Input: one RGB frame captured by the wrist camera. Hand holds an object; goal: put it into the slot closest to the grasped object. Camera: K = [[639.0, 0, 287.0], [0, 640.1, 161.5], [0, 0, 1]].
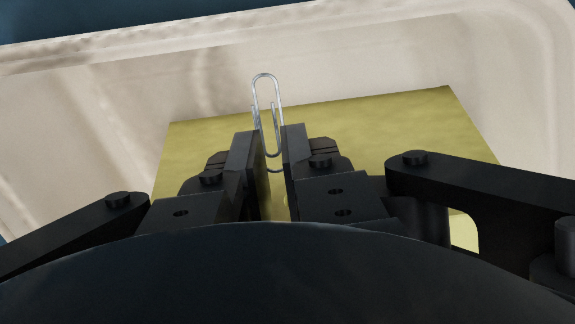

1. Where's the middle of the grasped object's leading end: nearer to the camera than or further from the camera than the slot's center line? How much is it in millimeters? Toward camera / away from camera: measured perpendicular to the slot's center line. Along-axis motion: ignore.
3 mm nearer

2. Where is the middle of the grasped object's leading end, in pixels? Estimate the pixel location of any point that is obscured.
[277, 172]

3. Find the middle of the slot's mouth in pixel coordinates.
[306, 197]

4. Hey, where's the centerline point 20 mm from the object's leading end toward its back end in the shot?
[266, 108]

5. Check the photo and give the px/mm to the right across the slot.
3.4

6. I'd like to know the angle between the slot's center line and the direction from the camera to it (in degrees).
56.1

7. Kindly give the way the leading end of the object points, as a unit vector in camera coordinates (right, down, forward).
[0.13, 0.85, 0.52]

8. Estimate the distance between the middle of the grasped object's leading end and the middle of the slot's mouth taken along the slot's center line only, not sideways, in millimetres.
12

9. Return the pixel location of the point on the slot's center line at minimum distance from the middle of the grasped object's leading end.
[302, 164]

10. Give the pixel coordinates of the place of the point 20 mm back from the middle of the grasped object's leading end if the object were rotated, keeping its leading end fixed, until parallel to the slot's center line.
[267, 107]

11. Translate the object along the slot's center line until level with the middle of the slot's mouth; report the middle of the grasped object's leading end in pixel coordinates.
[282, 206]
